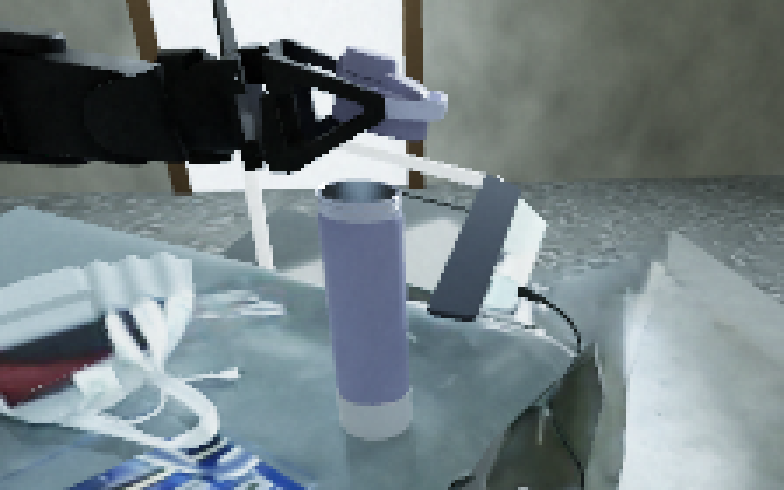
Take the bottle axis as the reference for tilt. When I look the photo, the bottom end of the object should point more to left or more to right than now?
right
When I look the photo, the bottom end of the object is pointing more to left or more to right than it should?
left
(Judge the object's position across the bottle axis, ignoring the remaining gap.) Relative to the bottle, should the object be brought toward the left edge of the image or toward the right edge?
It should be brought toward the left edge.
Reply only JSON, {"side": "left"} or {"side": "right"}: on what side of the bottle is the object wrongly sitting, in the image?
{"side": "right"}
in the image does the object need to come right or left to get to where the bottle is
left
